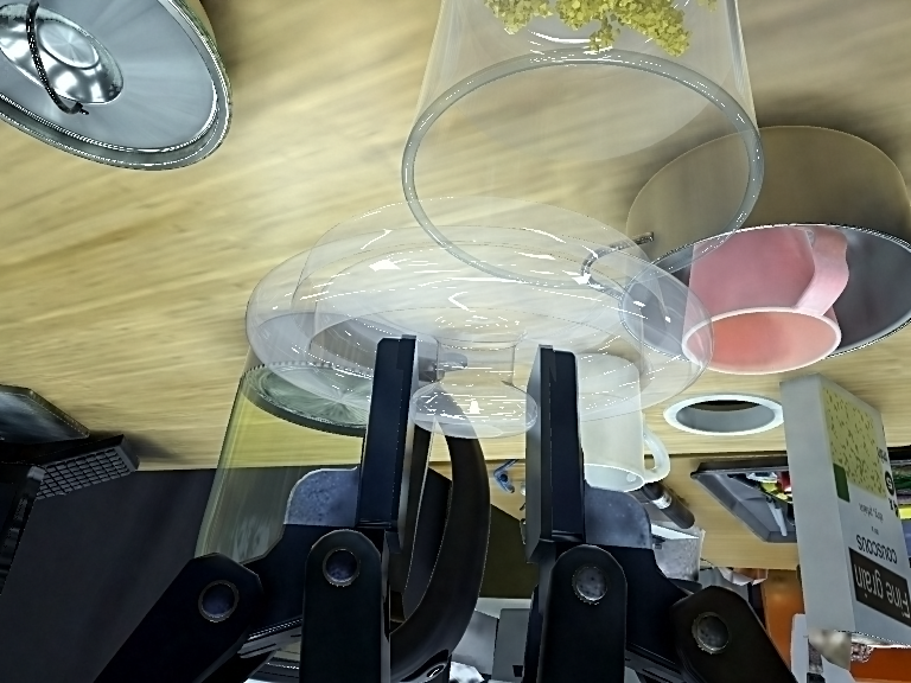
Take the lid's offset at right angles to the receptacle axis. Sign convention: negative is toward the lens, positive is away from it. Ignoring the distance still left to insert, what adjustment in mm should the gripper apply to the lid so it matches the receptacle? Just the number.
13.9
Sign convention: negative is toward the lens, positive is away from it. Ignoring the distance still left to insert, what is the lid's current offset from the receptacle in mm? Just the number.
-13.9
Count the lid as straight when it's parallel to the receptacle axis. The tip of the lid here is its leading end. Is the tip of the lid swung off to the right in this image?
No.
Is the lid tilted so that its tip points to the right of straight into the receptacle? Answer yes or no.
no
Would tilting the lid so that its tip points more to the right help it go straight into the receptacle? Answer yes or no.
yes
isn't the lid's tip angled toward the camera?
yes
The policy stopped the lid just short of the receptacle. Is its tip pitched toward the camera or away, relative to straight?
Its tip is pitched toward the camera.
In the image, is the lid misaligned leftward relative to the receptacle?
Yes
